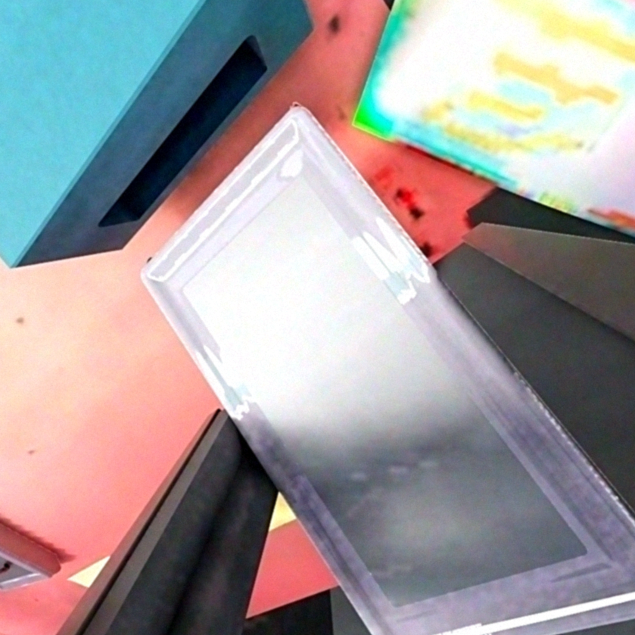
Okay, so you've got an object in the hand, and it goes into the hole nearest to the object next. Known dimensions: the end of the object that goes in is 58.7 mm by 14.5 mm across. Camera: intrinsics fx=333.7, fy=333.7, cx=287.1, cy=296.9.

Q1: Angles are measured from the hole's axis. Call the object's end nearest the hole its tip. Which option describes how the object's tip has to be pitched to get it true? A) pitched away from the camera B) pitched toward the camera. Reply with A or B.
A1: B

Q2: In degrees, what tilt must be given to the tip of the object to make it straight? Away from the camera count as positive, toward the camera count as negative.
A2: -10°

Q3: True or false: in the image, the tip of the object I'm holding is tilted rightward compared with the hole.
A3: True
